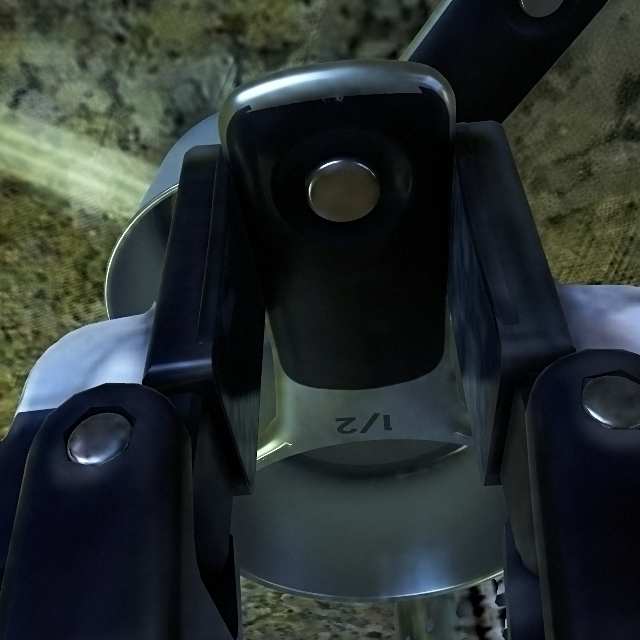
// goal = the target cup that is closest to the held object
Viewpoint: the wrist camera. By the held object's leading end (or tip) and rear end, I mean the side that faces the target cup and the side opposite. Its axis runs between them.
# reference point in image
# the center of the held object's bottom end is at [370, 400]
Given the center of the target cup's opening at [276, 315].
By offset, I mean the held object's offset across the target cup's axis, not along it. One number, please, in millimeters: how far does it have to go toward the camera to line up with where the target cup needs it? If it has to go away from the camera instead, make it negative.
+8 mm
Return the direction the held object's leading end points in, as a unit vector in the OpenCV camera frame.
[-0.02, -0.73, 0.68]
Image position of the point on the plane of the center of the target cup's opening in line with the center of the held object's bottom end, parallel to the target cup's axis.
[363, 335]
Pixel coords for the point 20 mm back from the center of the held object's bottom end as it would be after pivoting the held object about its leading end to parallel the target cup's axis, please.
[376, 467]
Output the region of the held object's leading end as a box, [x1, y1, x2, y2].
[232, 303, 509, 472]
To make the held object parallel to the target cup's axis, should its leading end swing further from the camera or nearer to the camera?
further
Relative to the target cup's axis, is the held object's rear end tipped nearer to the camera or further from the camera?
further
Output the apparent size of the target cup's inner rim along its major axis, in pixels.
330 px
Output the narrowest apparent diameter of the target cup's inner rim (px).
253 px
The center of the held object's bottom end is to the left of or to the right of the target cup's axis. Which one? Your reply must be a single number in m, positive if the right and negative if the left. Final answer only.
0.022
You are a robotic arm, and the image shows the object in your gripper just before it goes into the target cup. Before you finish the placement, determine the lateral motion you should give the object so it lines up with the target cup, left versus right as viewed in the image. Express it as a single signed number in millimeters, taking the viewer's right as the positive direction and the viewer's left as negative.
-22 mm
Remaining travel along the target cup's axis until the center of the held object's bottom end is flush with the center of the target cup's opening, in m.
0.023 m
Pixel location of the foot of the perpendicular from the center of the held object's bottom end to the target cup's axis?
[274, 379]
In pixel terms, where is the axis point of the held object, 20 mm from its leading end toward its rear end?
[376, 473]
